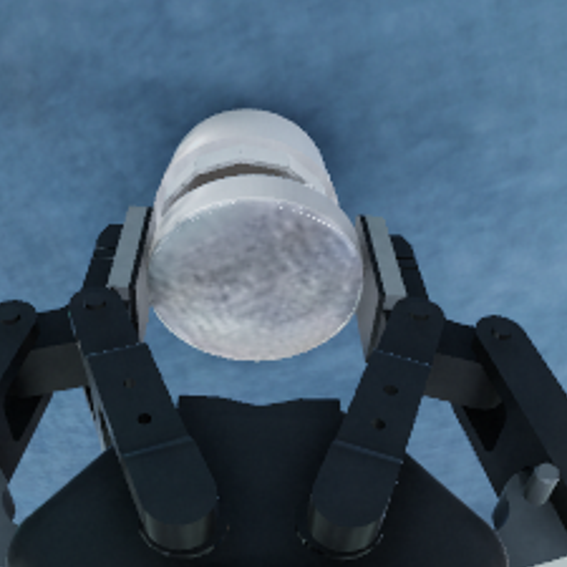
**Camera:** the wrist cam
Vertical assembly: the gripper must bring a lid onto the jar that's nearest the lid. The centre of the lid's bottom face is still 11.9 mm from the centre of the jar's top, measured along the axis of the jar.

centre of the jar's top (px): (245, 236)
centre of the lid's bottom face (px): (255, 260)
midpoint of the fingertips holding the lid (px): (254, 244)
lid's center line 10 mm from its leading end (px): (255, 286)
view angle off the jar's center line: 35°
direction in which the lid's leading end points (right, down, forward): [-0.02, -0.62, 0.78]
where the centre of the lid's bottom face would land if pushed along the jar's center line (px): (255, 235)

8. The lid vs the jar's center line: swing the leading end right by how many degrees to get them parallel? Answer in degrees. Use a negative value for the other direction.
0

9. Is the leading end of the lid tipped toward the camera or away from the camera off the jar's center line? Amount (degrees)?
toward, 4°
